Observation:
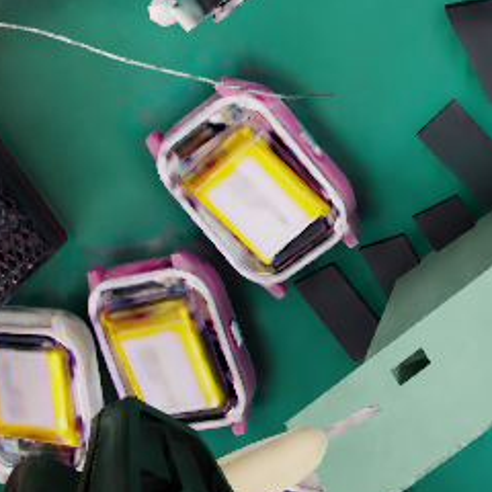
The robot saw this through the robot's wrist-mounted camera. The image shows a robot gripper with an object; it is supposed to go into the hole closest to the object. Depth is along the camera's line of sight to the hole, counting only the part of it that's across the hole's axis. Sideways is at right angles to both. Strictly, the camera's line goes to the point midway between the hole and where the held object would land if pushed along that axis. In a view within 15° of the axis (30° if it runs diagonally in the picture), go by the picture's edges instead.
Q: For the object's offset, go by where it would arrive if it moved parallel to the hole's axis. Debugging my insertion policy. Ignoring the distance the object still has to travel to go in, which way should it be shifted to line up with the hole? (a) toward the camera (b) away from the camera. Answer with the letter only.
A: a
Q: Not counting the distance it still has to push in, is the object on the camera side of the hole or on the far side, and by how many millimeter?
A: On the far side, 4 mm.
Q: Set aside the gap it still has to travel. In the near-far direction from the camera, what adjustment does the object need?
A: Move it nearer the camera.
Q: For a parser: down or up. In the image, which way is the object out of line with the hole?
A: down
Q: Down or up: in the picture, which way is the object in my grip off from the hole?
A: down
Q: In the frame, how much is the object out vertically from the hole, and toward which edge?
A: 4 mm, toward the bottom edge
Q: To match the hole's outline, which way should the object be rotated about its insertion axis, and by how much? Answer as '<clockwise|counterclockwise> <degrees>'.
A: counterclockwise 16
